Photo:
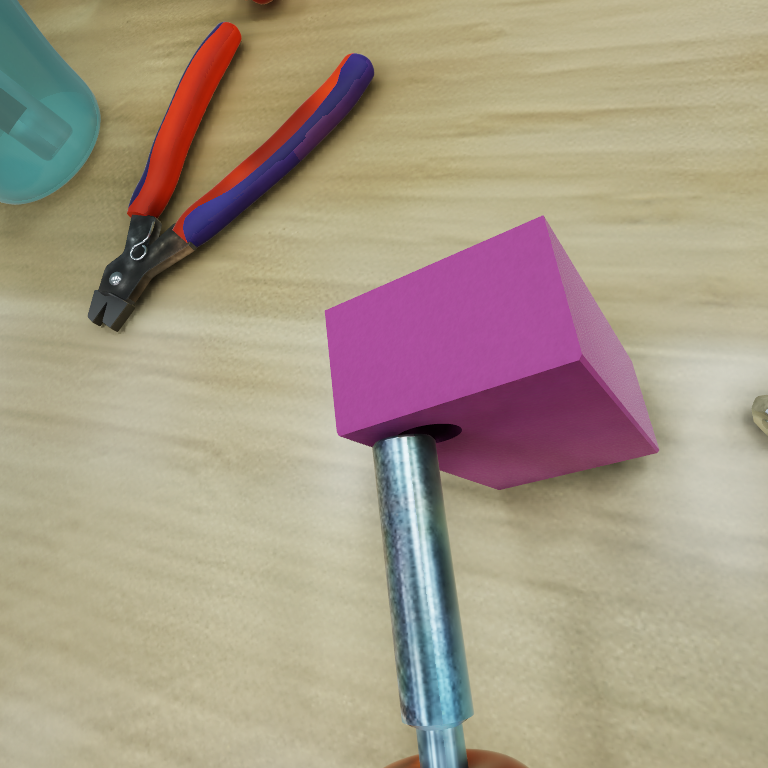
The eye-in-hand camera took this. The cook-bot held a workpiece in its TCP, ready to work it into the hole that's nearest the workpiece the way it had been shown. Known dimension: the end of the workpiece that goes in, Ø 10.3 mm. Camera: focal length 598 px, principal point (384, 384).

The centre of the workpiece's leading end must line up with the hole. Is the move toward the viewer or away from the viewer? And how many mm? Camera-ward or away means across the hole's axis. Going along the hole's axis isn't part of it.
away, 1.7 mm
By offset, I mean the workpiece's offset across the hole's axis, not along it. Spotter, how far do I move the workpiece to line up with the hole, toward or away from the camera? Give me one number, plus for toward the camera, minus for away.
-1.7 mm
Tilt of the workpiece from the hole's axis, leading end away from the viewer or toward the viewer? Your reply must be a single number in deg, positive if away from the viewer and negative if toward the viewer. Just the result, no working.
-4
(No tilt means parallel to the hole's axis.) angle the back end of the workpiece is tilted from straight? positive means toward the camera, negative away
-4°
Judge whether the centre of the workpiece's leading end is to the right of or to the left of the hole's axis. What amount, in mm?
left, 4.2 mm
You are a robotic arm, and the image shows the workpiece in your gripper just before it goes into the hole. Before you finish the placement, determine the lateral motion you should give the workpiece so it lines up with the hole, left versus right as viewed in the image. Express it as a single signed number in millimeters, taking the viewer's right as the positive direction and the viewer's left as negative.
+4.2 mm
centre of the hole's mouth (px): (428, 435)
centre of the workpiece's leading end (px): (403, 441)
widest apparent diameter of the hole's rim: 67 px
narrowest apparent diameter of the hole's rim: 20 px
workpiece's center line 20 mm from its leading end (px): (419, 569)
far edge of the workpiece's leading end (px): (404, 447)
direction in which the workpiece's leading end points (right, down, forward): [-0.11, -0.94, 0.31]
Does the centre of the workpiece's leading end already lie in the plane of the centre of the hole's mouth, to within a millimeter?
yes
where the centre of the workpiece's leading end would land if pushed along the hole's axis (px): (402, 435)
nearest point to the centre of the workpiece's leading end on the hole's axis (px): (429, 440)
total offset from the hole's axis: 4.6 mm
